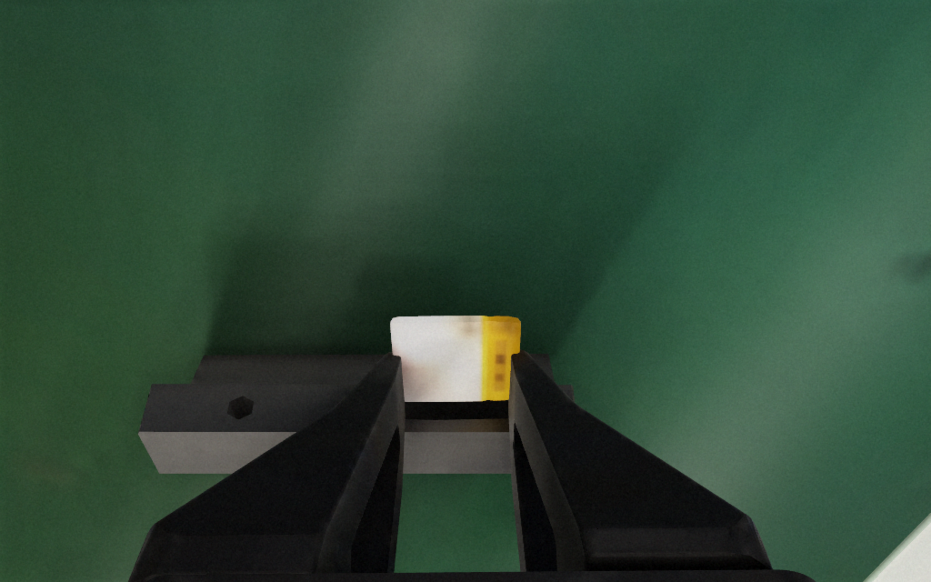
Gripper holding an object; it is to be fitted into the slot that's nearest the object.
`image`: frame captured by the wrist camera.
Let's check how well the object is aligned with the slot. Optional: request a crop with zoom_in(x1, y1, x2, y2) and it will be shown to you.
zoom_in(330, 260, 580, 510)
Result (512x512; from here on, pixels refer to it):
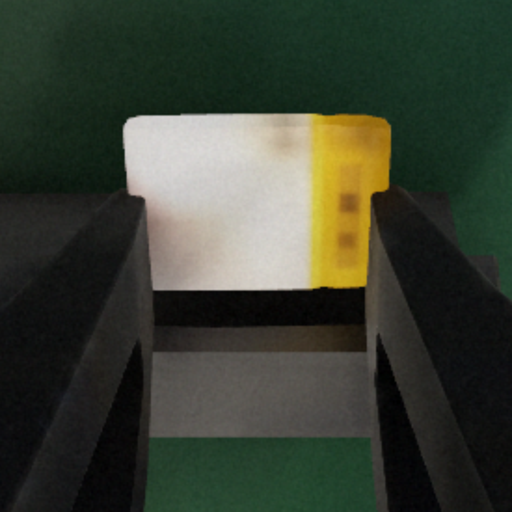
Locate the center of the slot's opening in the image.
[255, 302]
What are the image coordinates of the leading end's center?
[259, 284]
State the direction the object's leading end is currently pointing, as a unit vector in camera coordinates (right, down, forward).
[0.01, 0.75, 0.67]
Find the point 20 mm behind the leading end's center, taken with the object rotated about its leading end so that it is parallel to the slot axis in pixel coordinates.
[262, 160]
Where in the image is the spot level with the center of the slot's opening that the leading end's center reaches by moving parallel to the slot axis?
[259, 300]
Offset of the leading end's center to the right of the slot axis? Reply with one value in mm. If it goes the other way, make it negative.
0
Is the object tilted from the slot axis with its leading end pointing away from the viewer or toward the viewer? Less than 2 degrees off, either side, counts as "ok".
Toward
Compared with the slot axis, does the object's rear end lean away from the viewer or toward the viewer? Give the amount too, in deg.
Away, 8 degrees
